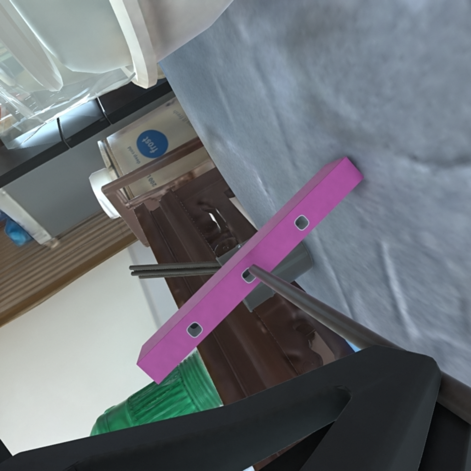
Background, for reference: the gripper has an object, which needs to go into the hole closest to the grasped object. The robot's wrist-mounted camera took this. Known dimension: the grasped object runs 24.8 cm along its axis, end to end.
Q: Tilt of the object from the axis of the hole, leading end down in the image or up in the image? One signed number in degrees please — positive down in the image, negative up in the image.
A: 0
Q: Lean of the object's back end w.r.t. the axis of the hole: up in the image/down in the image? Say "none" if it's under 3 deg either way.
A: none
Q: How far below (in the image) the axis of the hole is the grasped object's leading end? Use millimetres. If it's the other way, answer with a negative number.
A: -4.6
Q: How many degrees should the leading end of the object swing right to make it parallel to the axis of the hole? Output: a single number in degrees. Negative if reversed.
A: 1
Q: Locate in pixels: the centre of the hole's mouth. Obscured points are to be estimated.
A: [249, 275]
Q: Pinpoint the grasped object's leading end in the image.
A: [253, 269]
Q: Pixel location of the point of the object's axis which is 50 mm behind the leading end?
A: [278, 284]
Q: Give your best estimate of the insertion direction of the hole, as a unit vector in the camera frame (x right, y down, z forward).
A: [-0.15, -0.04, 0.99]
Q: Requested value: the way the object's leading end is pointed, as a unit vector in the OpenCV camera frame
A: [-0.17, -0.04, 0.98]
